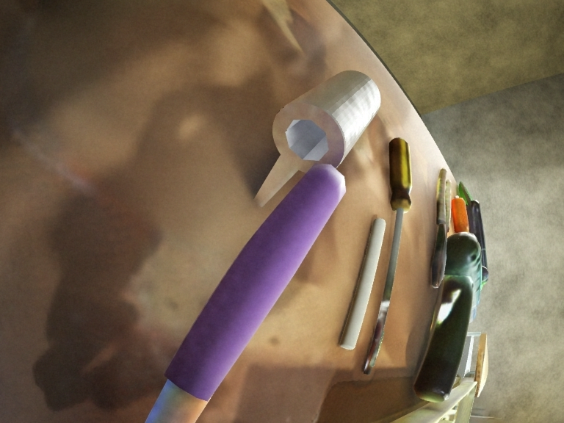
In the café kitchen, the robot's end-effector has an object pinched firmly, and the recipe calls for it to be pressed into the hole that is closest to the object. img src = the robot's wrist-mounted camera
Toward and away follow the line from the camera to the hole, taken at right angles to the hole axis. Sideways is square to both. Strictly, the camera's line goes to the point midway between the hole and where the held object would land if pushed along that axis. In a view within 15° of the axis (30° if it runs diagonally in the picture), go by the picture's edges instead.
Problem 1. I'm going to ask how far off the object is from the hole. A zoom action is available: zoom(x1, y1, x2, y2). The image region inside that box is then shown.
zoom(210, 80, 470, 340)
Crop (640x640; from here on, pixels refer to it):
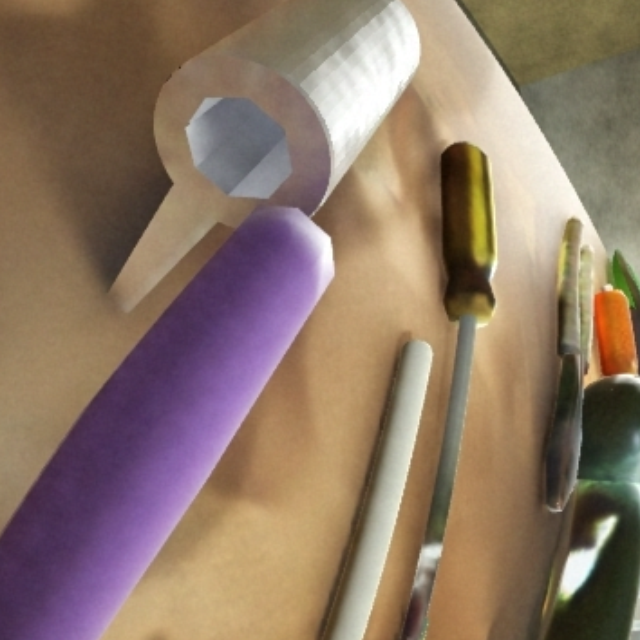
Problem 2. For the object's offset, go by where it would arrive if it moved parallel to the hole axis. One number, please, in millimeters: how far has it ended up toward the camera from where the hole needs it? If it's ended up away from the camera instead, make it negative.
-2.1 mm
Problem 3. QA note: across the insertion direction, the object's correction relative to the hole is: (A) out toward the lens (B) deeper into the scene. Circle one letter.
A
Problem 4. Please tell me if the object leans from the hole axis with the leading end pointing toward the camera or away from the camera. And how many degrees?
0°
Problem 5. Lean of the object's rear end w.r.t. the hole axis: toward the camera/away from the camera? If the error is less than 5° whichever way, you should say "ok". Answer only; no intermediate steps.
ok
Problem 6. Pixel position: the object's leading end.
(285, 250)
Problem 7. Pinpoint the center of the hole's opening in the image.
(237, 149)
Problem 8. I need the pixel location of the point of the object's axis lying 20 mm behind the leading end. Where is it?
(205, 360)
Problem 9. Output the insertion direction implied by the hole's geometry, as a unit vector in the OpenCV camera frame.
[0.51, -0.61, 0.61]
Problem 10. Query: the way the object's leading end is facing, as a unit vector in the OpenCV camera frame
[0.50, -0.61, 0.61]
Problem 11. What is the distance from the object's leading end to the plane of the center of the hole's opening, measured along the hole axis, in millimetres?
5.9 mm
